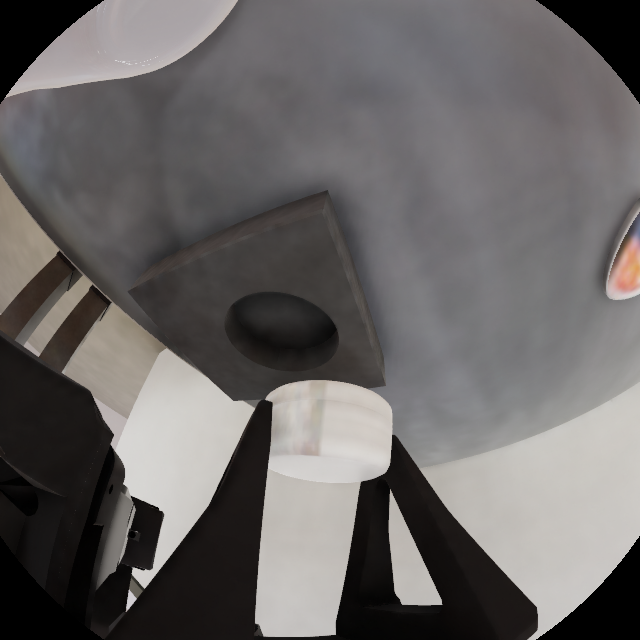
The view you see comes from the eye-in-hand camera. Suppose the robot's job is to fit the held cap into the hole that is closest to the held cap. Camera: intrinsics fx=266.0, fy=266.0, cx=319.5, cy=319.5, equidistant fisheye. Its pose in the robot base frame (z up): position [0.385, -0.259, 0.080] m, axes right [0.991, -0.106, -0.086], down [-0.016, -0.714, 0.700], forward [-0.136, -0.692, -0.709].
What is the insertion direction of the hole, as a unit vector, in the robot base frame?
[0.00, 0.00, -1.00]
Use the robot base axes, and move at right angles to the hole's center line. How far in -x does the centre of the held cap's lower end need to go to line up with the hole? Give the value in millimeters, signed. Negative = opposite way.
18.4
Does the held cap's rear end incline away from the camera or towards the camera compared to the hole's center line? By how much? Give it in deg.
0°
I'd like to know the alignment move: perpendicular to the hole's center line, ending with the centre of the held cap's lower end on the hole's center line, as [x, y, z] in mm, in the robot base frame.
[-18.4, 10.2, 0.0]
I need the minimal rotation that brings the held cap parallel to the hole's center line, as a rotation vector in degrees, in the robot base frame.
[0, 1, 0]
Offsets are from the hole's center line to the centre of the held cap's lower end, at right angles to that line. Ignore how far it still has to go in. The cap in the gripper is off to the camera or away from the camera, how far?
Away from the camera, 5.5 mm.
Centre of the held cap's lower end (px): x=327, y=412
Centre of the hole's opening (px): x=280, y=337
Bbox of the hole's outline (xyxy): [224, 291, 338, 371]
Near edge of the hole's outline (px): x=282, y=292
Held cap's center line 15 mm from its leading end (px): x=323, y=454
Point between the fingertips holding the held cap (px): x=325, y=428
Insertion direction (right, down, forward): [0.09, -0.70, 0.71]
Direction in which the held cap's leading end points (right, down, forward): [0.10, -0.70, 0.71]
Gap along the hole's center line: 24.0 mm
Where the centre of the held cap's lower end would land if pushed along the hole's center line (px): x=332, y=355
